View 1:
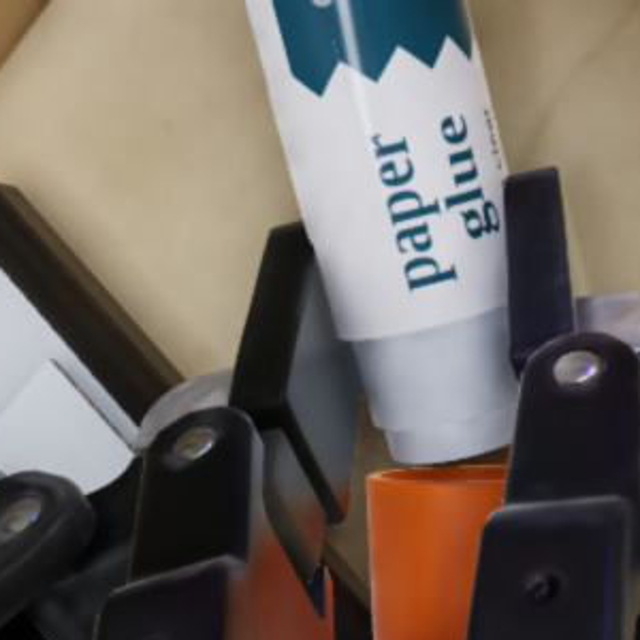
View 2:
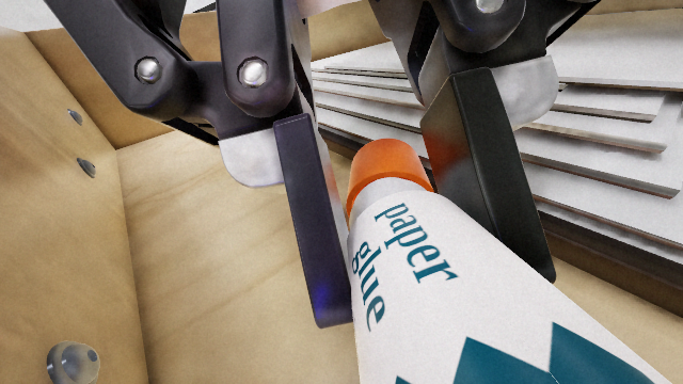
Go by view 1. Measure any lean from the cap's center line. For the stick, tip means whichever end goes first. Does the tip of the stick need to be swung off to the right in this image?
No.

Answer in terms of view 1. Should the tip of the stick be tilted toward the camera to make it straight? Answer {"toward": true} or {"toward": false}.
{"toward": true}

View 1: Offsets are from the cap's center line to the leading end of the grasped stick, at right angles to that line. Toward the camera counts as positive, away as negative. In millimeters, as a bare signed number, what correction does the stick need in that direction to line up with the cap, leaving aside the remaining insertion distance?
-3.6

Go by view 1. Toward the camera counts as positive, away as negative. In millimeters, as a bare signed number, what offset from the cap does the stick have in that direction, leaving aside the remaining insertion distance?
3.6
